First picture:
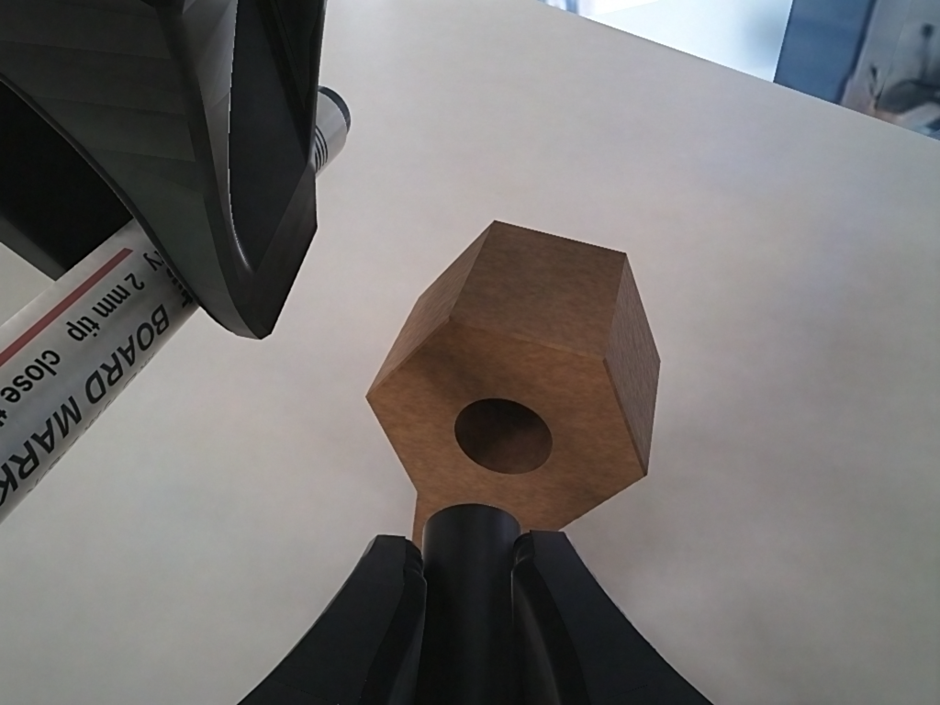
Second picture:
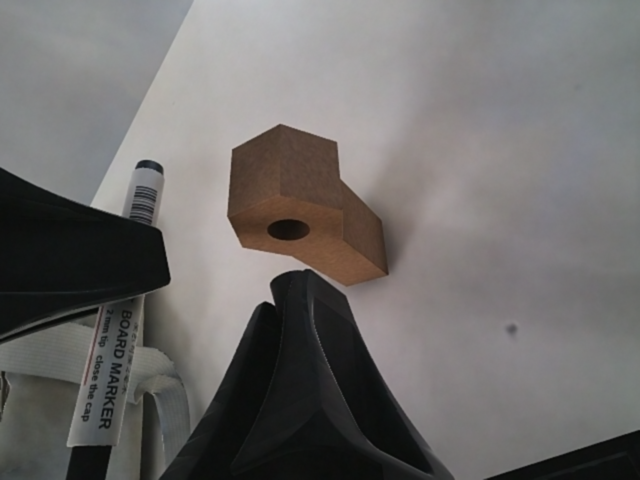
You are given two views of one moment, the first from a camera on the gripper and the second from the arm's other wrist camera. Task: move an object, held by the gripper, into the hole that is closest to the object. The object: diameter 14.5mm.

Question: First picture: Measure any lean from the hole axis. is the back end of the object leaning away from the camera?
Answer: yes
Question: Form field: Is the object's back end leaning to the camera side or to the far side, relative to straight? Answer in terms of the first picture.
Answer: The back end leans 5° to the far side.
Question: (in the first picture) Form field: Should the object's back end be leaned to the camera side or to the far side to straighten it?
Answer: The back end should be leaned 5° to the camera side.
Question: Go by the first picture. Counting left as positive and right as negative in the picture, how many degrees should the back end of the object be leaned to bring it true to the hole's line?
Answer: 14°
